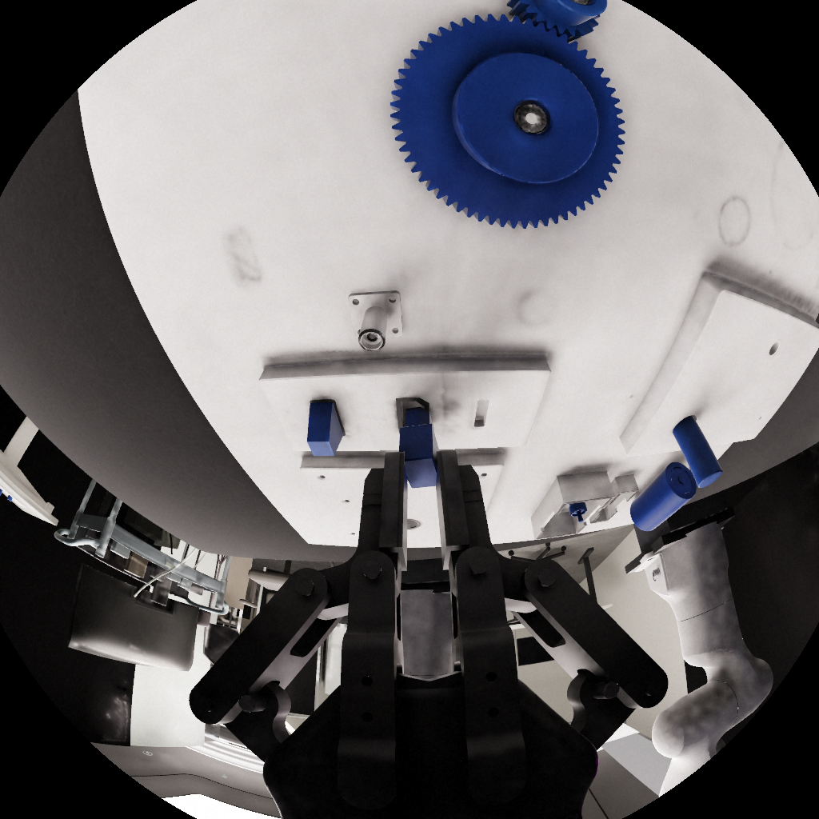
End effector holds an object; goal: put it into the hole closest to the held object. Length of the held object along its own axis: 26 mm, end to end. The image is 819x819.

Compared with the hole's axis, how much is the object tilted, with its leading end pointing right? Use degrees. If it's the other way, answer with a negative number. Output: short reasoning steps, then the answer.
Leading end at (421,421)
20 mm back along its center line: (421,461)
If it were straight, that would be at (421,461)
The difference has a component of 0.5 px left
At about 2.66 px/mm, that's 0.5 / 2.66 = 0.2 mm
Its tail end leans asin(0.2 / 20) = 1° that way, so its leading end points right
=> 1
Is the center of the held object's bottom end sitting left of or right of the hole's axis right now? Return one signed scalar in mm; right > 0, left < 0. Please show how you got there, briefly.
Leading end at (421,421), hole at (413,416)
Gap along the axis ≈ 2.1 mm
Pushed straight in, it lands at (421,417)
Its miss has a component of 7.9 px right
Scale that way ≈ 2.39 px/mm
Offset = 7.9 / 2.39 = 3.3 mm
=> 3.3
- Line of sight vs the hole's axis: 48 degrees
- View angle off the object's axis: 50 degrees
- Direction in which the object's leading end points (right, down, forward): [0.02, -0.74, 0.67]
